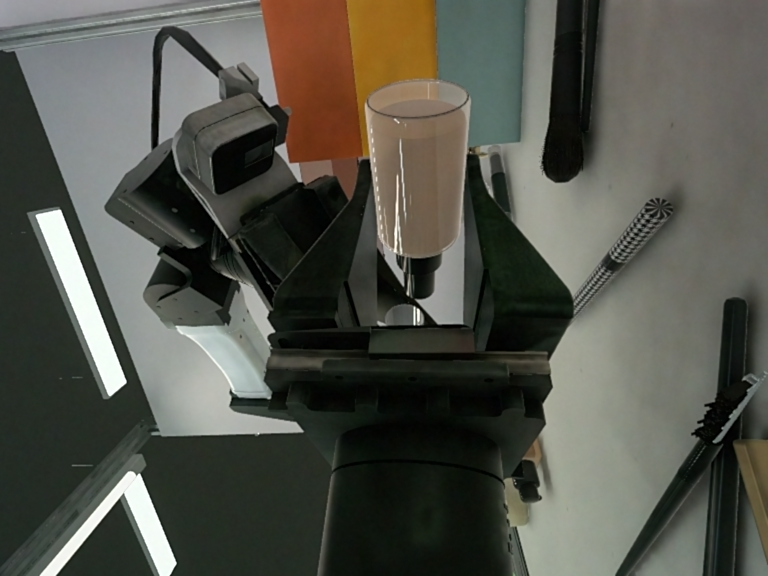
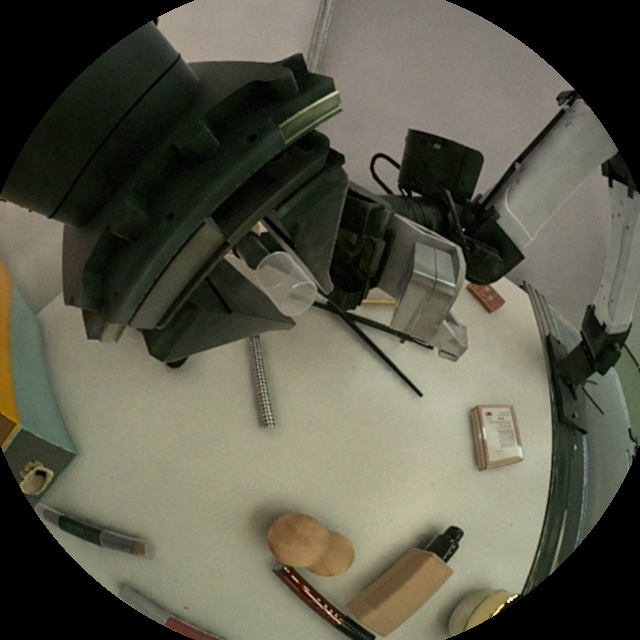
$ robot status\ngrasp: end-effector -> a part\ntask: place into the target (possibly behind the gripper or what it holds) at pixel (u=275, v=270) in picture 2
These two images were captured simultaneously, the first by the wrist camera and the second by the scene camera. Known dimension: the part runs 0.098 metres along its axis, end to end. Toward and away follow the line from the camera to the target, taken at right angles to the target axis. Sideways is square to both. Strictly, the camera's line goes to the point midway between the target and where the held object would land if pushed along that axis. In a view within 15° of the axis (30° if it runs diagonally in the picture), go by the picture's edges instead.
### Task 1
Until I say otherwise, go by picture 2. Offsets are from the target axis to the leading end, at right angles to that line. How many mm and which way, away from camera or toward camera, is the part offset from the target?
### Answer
7.9 mm away from the camera.

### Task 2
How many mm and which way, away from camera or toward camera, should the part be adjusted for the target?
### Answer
7.9 mm toward the camera.
